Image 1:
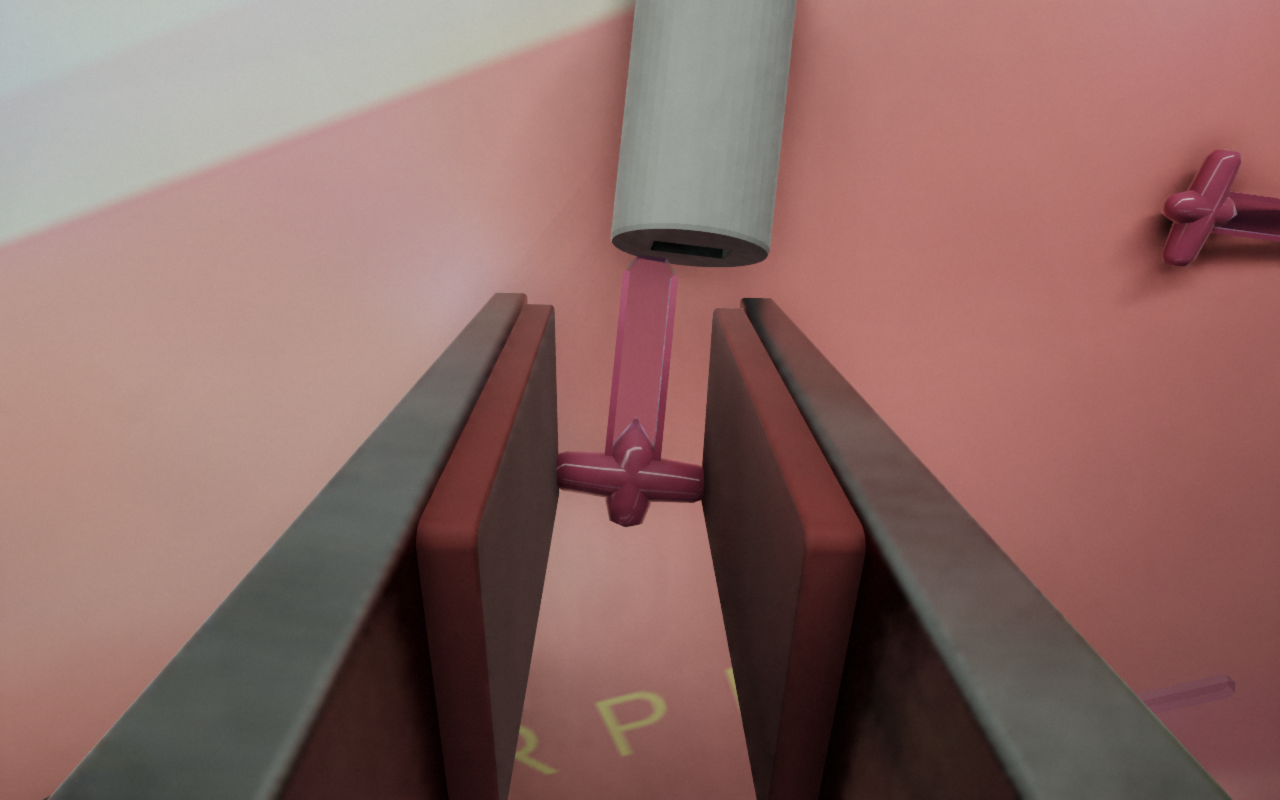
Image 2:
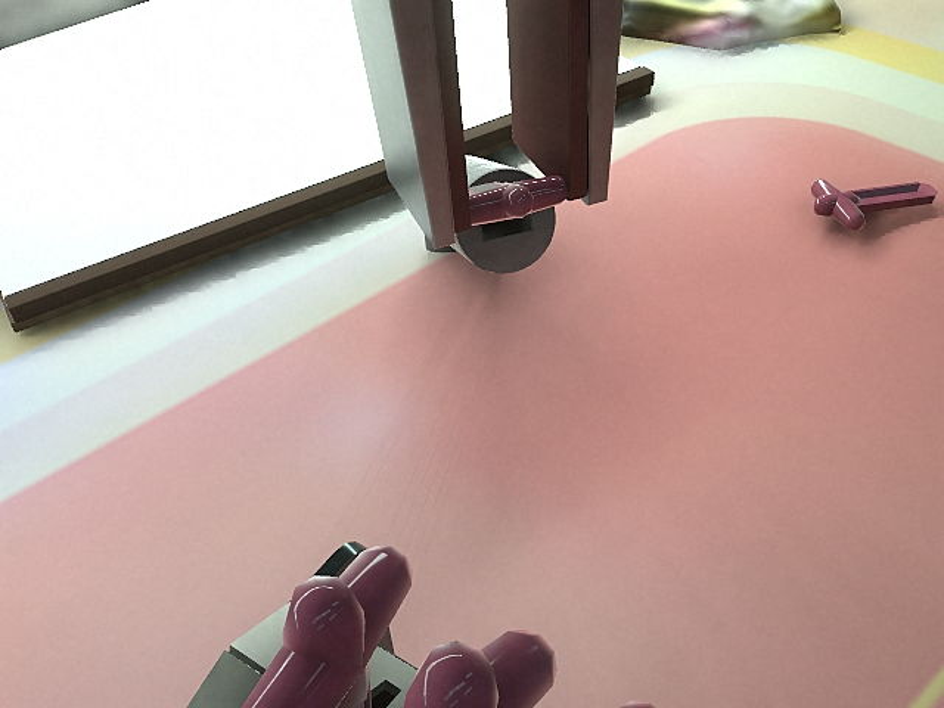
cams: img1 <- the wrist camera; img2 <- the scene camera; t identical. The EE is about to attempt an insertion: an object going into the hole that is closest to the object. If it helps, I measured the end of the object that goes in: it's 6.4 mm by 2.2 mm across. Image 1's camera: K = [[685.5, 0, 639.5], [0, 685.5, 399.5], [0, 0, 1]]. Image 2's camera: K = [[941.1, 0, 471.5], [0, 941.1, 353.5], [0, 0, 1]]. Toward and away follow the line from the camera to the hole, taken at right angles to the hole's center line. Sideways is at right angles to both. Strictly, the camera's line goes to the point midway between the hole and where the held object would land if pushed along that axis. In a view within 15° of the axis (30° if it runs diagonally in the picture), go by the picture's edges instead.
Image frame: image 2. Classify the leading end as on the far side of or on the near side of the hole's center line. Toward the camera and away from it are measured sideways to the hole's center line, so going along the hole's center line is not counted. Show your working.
Image 2: leading end at [477, 191], hole at [505, 221]
Image 1: leading end at [652, 258], hole at [689, 250]
Let g be the gap along the axis, d the offset away from image 2's camera, and s the offset downward in image 2
s ≈ -2.9 mm
In image 2 it looks -7.2 mm out along the axis: 0.28 g + 0.96 d + 0.03 s = -7.2
In image 1 it looks 1.3 mm out along the axis: 0.98 g + 0.15 d + 0.16 s = 1.3
Solving: g = 3.1 mm, d = -8.3 mm
Final answer: near side

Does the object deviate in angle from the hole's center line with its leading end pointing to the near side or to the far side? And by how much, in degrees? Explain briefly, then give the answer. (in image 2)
If it were straight, the object would be seen about 14° from end-on
It's seen about 13° from end-on
Its back end leans 14 - 13 = 1° to the near side, so its leading end points to the far side
Final answer: 1 degree to the far side

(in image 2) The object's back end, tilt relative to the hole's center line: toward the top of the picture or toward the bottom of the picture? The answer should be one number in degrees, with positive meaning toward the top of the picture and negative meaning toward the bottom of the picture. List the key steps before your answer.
Leading end at [477, 191]
30 mm back along its center line: [520, 202]
If it were straight, that would be at [521, 210]
The difference has a component of 6.8 px toward the top of the picture
At about 6.56 px/mm, that's 6.8 / 6.56 = 1.0 mm
Its back end leans asin(1.0 / 30) = 2° that way, so its leading end points toward the bottom of the picture
Final answer: 2
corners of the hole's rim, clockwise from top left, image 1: [653, 240], [729, 250], [722, 258], [650, 250]
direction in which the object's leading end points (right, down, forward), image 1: [0.10, -0.99, 0.04]
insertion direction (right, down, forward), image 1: [0.11, -0.99, 0.00]
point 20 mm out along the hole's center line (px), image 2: [535, 236]
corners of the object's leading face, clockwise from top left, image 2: [462, 189], [491, 182], [493, 193], [464, 200]
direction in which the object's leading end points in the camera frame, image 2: [-0.22, -0.22, 0.95]
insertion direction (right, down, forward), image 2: [-0.22, -0.26, 0.94]
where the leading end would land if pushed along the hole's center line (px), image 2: [473, 189]
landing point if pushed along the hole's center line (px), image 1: [654, 231]
